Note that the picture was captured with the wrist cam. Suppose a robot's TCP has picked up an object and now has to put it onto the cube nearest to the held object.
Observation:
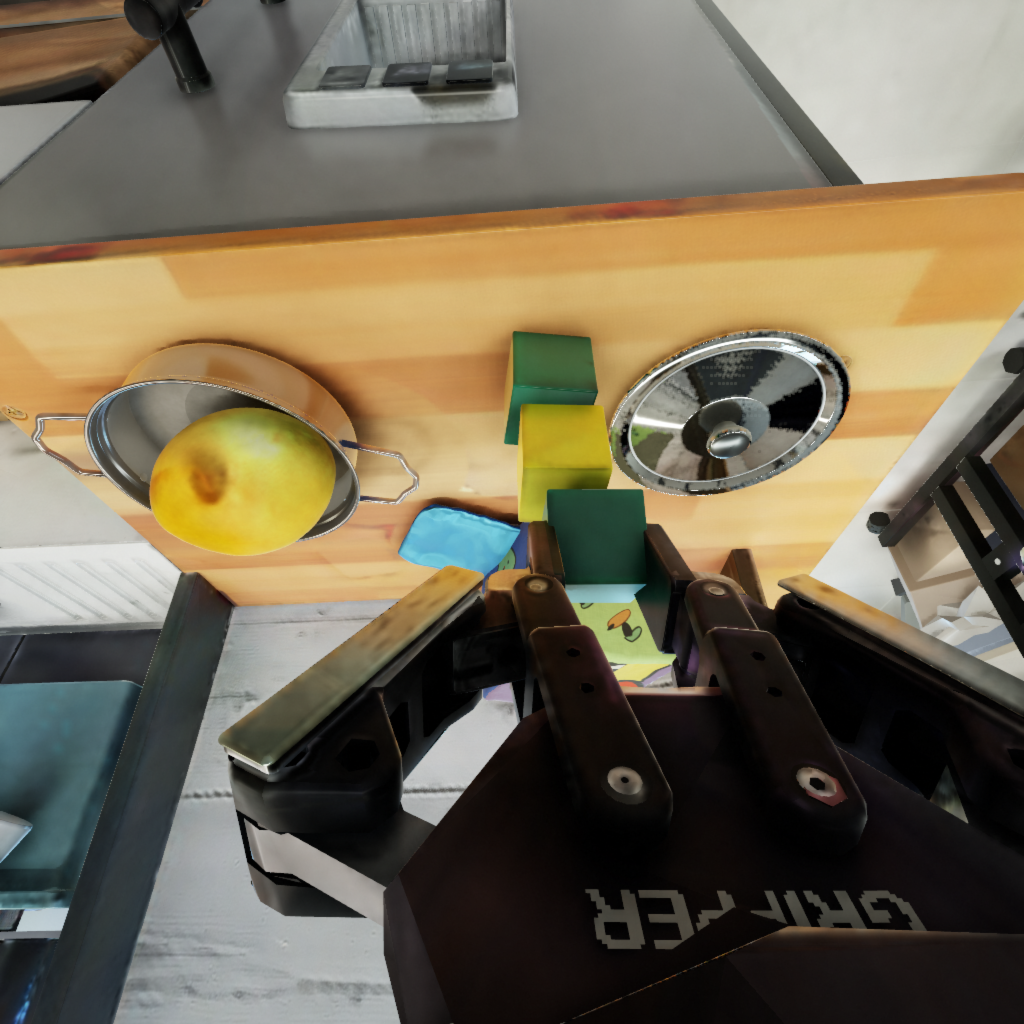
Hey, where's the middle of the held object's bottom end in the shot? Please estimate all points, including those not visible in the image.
(588, 505)
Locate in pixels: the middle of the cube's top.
(563, 497)
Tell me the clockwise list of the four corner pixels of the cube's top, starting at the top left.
(524, 466), (614, 468), (596, 524), (517, 523)
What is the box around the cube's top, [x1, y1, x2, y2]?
[517, 466, 614, 524]
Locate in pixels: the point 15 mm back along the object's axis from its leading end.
(591, 550)
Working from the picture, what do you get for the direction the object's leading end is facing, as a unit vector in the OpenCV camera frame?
[0.00, -0.94, 0.34]
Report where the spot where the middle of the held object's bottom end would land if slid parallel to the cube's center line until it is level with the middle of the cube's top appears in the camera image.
(586, 490)
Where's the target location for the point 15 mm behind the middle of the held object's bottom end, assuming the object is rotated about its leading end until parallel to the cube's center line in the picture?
(593, 544)
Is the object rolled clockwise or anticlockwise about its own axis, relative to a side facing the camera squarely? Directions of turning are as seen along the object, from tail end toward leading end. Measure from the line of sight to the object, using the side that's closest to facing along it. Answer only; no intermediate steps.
clockwise
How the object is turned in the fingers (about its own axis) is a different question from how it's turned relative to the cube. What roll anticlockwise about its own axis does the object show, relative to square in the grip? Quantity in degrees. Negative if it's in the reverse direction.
+1.7
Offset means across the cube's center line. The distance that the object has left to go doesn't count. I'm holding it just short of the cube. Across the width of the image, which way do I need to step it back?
To the left.
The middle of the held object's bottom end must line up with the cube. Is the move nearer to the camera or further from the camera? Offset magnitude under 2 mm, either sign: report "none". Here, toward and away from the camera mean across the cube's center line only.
further
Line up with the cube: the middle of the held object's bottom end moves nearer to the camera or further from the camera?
further
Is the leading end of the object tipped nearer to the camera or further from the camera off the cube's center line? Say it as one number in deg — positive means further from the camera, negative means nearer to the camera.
-15.1
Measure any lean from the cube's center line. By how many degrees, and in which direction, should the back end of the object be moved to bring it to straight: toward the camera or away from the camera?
15.1°, toward the camera
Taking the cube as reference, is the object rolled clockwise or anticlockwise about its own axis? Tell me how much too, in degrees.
2.8° anticlockwise
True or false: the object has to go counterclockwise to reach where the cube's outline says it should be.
False.
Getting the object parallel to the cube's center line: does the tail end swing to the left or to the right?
right
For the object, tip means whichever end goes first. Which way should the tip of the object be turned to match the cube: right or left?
Left
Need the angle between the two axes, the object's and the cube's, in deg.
15.4
